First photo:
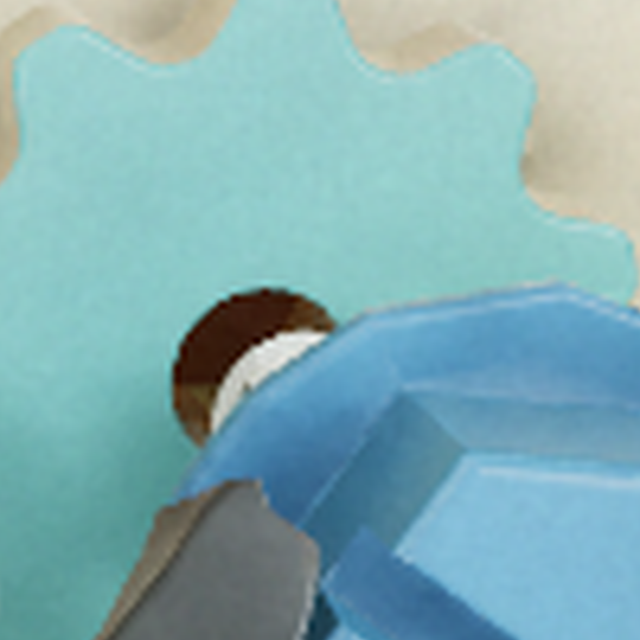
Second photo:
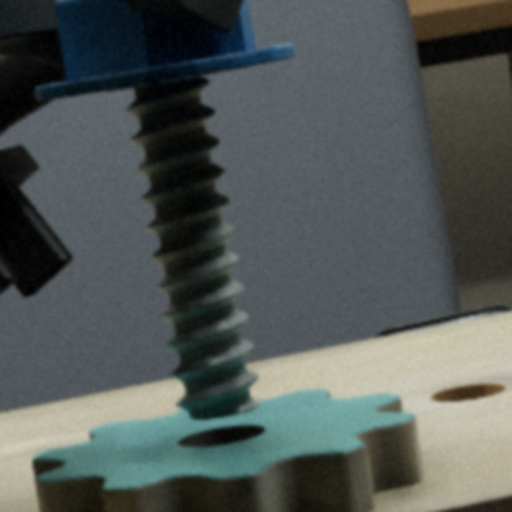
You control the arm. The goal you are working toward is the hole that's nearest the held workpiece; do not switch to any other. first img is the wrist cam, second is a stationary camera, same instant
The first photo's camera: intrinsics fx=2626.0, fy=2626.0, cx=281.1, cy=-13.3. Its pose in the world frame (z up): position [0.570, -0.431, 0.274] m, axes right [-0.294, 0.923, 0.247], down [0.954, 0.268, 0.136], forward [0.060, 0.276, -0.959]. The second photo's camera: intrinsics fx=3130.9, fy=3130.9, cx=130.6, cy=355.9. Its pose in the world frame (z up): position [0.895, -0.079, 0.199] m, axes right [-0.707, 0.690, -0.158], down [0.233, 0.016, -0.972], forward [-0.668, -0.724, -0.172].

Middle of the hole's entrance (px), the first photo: (262, 380)
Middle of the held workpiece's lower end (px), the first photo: (295, 410)
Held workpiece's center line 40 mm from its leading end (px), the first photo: (465, 600)
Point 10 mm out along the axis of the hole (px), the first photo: (301, 426)
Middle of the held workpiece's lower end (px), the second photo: (222, 413)
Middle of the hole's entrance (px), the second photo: (221, 435)
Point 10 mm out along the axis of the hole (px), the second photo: (210, 364)
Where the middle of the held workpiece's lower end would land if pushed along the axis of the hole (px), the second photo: (226, 437)
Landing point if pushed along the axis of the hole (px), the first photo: (282, 395)
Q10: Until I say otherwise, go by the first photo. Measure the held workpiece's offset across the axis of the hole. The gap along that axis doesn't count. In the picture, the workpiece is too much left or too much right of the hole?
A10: Too much right
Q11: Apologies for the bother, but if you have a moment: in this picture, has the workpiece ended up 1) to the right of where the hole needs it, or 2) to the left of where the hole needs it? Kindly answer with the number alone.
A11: 1
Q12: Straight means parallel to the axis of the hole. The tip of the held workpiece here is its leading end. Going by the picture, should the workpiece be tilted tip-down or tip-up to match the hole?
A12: tip-up
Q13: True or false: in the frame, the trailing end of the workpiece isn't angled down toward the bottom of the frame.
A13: True
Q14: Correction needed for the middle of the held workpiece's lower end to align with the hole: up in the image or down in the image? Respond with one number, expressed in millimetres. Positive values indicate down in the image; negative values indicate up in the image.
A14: -1.1
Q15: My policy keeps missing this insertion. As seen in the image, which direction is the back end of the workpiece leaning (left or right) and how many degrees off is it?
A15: Left, 3 degrees
